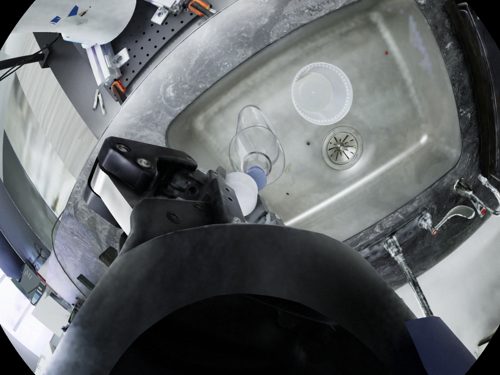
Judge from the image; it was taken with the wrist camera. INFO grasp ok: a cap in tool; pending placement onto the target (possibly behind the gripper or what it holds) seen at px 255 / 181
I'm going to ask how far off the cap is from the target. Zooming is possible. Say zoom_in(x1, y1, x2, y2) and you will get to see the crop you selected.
zoom_in(190, 150, 290, 250)
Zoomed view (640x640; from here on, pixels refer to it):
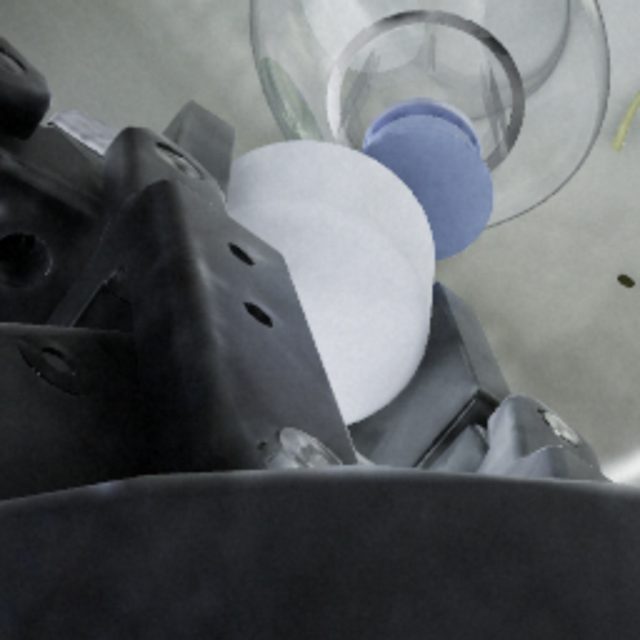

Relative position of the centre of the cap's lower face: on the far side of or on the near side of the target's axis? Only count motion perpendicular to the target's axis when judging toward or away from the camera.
Far side

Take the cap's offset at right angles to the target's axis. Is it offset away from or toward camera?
Away

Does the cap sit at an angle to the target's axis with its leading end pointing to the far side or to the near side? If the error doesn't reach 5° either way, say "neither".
neither

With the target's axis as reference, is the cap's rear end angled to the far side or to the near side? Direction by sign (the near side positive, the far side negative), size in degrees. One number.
1

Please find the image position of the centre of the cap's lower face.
(309,255)

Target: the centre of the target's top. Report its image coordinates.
(418,198)

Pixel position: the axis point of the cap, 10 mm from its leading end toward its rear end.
(300,293)

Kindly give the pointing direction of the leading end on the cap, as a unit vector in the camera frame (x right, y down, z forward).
[0.06, -0.46, 0.89]
